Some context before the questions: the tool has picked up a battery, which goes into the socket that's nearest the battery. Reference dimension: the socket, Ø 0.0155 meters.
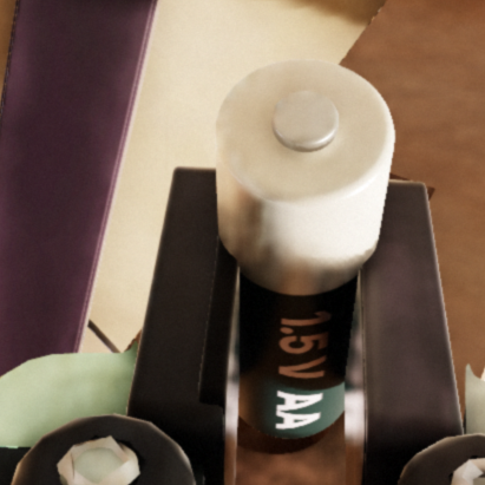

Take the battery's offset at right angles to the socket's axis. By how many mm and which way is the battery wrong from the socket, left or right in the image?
2 mm right

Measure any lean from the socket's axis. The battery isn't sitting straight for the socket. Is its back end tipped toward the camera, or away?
Toward

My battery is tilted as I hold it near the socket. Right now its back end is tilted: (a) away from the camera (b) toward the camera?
b

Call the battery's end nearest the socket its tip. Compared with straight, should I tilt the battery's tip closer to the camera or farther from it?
Closer to the camera.

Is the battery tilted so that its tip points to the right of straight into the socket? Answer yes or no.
yes

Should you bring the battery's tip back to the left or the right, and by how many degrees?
The left, 2°
